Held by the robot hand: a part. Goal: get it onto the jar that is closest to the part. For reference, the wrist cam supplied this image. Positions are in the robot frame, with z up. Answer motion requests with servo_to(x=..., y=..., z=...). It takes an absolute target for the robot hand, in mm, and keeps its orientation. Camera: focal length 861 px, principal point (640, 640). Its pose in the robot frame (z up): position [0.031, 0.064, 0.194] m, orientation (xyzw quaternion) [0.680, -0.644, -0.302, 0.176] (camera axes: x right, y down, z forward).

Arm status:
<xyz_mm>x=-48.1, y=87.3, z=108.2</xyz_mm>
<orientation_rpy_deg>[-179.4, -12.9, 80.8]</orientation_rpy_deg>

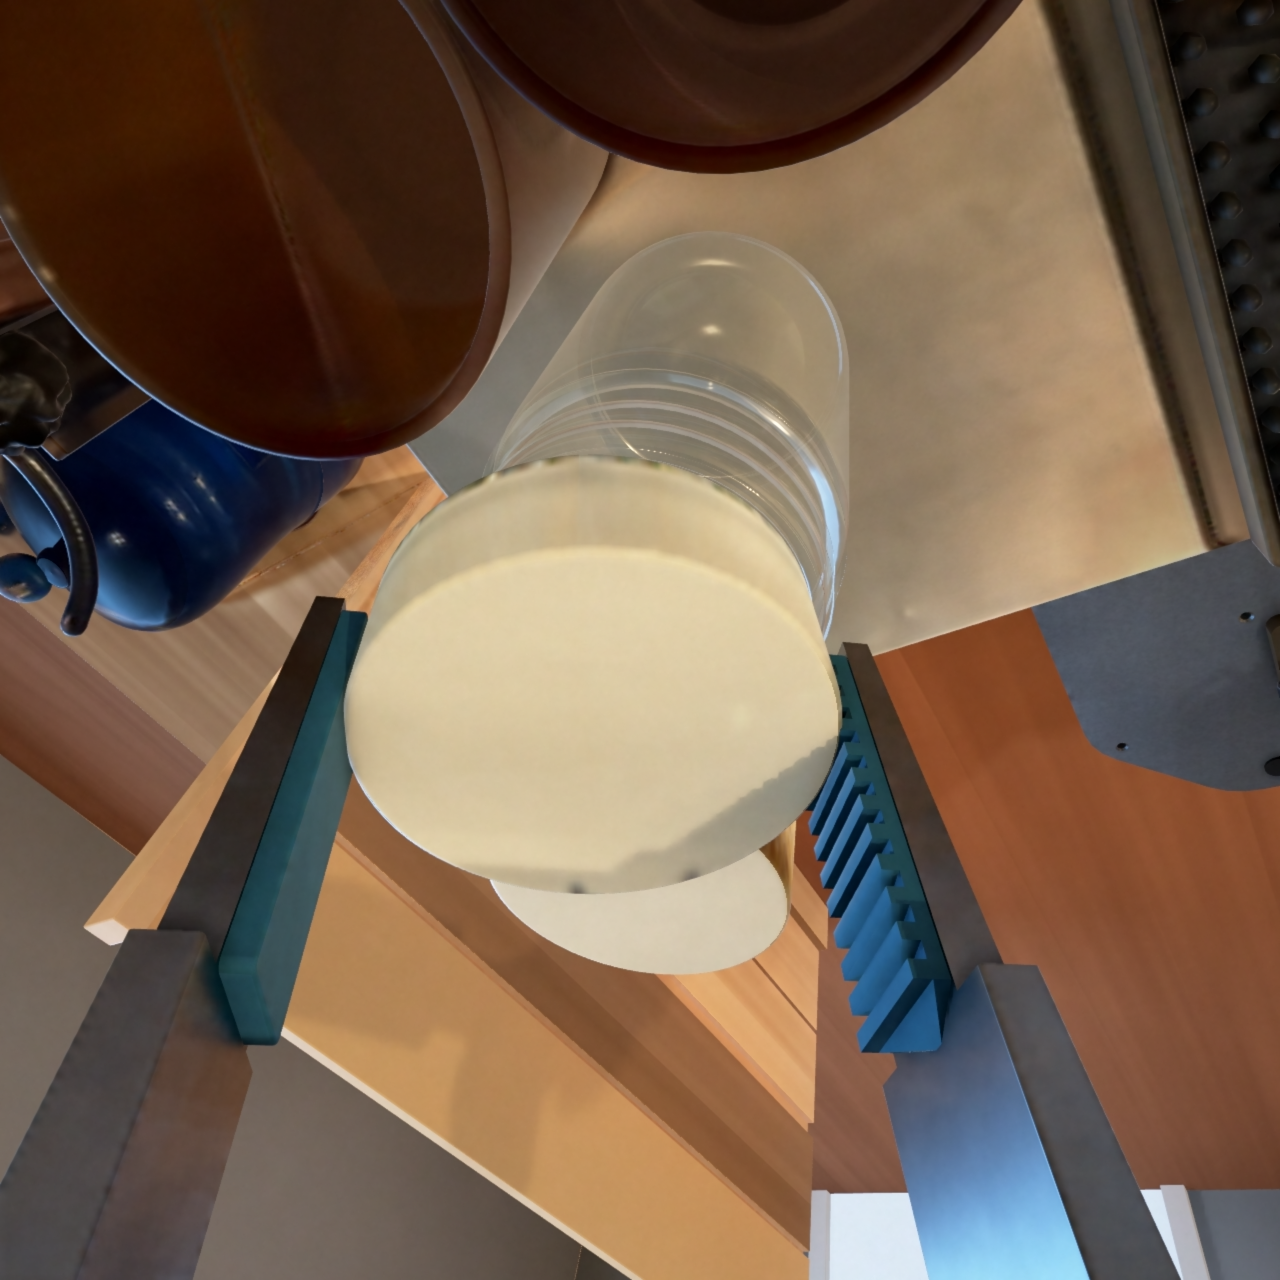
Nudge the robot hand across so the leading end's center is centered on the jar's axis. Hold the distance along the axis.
servo_to(x=-48.5, y=83.2, z=108.2)
